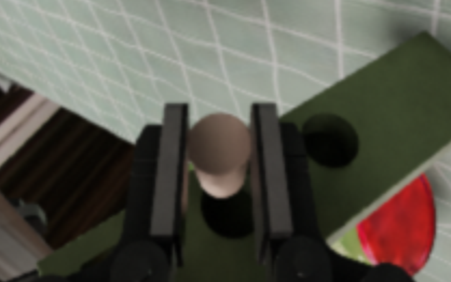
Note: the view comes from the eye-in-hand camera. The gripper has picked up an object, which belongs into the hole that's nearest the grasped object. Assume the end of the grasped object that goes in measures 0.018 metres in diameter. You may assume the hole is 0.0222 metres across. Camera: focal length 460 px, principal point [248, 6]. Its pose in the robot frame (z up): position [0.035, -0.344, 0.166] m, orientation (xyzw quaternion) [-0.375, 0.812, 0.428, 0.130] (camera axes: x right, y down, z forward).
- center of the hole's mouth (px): [233, 203]
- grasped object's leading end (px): [222, 173]
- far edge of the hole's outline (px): [237, 171]
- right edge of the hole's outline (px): [266, 207]
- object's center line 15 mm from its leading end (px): [220, 157]
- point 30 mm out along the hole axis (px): [239, 166]
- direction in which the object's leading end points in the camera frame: [-0.01, 0.63, 0.77]
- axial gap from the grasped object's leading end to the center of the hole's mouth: 5.7 mm
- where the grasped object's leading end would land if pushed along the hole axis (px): [221, 180]
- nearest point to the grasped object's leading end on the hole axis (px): [234, 197]

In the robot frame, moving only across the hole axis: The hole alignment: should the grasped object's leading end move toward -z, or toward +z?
+z

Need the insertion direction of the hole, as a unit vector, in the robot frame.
[-0.51, 0.86, 0.00]

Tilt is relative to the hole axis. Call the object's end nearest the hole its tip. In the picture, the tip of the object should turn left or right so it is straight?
left

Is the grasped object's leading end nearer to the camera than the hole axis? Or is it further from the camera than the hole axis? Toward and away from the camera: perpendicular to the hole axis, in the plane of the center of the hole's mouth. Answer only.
further

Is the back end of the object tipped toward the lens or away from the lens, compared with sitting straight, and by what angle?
Toward the lens, 3.3°

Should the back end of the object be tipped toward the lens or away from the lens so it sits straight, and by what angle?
Away from the lens, 3.3°
